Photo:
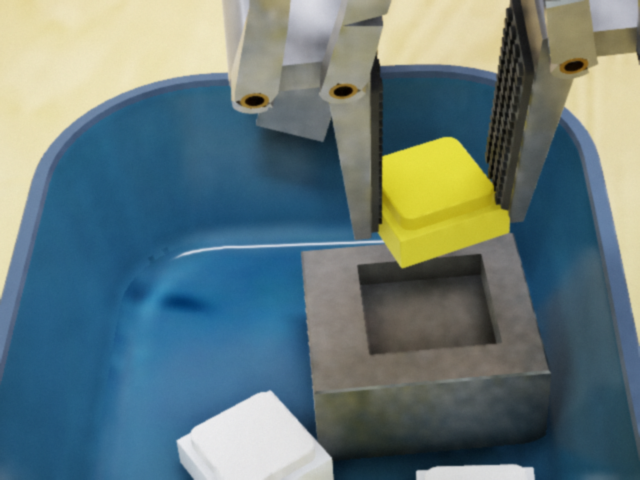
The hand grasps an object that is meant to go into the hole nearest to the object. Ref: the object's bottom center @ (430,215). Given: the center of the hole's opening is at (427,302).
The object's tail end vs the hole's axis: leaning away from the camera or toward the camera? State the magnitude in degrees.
Toward, 0.6 degrees

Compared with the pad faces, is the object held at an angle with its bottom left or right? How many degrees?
Left, 0.2 degrees

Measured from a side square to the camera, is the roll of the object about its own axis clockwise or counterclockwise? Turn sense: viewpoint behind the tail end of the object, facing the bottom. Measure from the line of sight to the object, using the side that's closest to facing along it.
Counterclockwise

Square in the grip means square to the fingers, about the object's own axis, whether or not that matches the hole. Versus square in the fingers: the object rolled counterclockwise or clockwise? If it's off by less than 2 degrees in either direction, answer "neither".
Counterclockwise

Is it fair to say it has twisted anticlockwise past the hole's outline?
Yes

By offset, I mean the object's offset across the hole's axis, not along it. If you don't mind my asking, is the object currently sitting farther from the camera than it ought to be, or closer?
farther

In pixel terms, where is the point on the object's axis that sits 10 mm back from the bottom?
(430,187)

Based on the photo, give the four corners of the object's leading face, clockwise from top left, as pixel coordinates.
(354,198), (457,166), (509,233), (401,269)

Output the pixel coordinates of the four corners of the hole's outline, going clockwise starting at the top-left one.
(357,264), (481,253), (502,343), (369,354)

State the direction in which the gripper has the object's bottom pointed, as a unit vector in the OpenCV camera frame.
[0.07, 0.74, 0.67]

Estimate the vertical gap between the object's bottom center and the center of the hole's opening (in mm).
31.2 mm

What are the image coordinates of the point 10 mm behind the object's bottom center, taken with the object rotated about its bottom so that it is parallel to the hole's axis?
(430,186)

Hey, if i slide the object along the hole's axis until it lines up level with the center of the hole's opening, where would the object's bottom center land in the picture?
(430,299)
